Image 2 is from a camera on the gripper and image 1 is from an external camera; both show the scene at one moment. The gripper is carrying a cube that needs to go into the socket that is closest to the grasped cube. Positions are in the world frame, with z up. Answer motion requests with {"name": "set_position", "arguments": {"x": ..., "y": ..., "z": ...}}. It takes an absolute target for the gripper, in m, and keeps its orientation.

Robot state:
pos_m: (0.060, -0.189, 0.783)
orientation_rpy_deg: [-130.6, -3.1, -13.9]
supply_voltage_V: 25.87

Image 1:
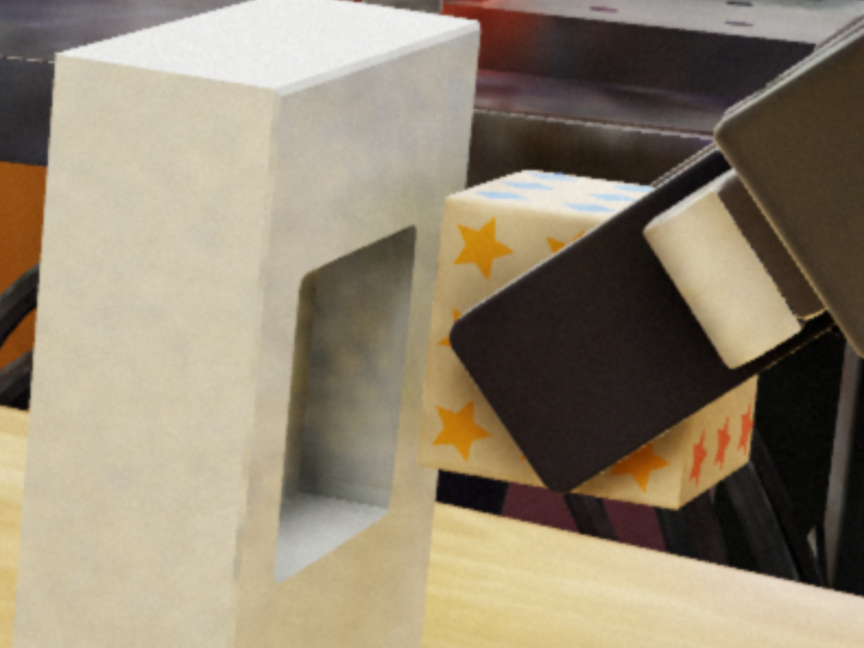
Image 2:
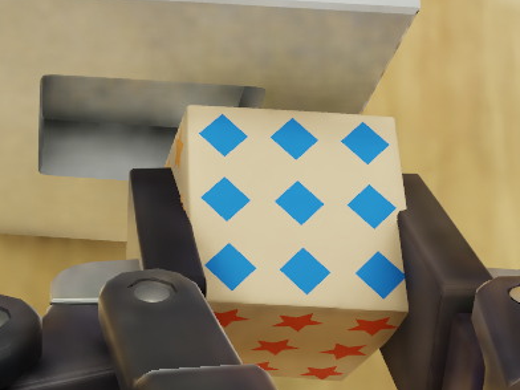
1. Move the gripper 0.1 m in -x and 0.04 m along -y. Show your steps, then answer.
Now at (0.060, -0.189, 0.783)
Move by (-0.100, -0.040, 0.000)
x: 0.060 - 0.100 = -0.040
y: -0.189 - 0.040 = -0.229
z: 0.783 + 0.000 = 0.783
=> {"name": "set_position", "arguments": {"x": -0.040, "y": -0.229, "z": 0.783}}
